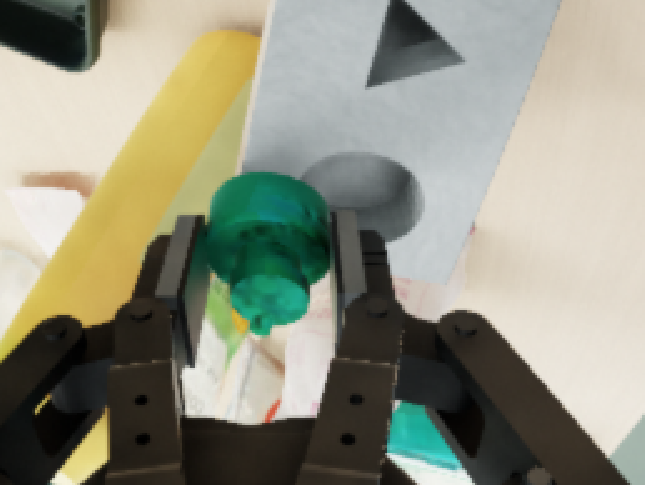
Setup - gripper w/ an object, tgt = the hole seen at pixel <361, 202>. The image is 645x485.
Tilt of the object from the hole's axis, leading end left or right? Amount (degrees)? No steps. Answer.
0°
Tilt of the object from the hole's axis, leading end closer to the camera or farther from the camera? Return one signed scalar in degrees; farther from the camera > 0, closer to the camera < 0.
-3
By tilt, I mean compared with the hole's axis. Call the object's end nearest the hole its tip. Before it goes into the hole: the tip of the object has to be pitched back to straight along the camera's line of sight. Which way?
Away from the lens
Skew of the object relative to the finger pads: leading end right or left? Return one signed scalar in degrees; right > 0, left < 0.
-1
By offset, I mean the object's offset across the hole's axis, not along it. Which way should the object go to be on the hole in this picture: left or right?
right
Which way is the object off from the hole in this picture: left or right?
left
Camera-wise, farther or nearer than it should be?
Nearer
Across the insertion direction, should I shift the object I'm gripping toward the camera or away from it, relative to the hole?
I should shift it away from the camera.
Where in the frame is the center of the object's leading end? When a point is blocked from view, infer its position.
x=270, y=214
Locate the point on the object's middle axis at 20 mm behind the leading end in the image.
x=270, y=259
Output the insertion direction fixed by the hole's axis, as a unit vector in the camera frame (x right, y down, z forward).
[0.03, -0.63, 0.78]
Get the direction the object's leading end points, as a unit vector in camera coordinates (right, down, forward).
[0.02, -0.67, 0.74]
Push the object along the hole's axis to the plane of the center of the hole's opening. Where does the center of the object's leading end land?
x=270, y=198
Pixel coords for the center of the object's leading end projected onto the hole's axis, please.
x=363, y=218
